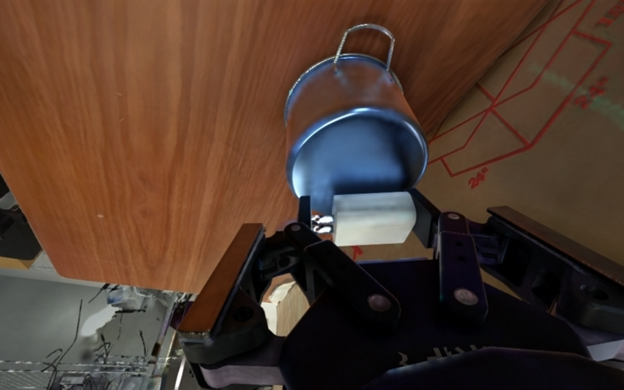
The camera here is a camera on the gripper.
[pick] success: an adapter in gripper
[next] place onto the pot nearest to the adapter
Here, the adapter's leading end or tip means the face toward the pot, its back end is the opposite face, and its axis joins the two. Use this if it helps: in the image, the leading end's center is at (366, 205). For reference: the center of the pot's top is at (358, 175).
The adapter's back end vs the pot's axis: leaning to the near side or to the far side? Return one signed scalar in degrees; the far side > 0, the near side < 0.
6

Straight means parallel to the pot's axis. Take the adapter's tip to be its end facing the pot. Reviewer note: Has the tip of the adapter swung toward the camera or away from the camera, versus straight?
The tip has swung 6° toward the camera.

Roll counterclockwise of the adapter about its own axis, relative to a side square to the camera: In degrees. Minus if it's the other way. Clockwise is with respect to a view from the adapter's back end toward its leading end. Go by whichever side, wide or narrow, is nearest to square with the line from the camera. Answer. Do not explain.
-15

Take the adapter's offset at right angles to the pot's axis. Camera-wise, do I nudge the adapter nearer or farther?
nearer

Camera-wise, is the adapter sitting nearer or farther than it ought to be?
farther

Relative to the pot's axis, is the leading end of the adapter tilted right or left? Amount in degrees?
2 deg right

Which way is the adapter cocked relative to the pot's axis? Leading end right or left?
right
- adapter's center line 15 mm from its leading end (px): (370, 224)
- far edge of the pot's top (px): (368, 215)
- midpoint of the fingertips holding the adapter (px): (354, 201)
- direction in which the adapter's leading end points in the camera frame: [-0.04, -0.80, 0.60]
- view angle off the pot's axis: 44 deg
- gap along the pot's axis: 0.0031 m
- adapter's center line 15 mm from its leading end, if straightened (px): (370, 222)
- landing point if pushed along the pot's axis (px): (365, 202)
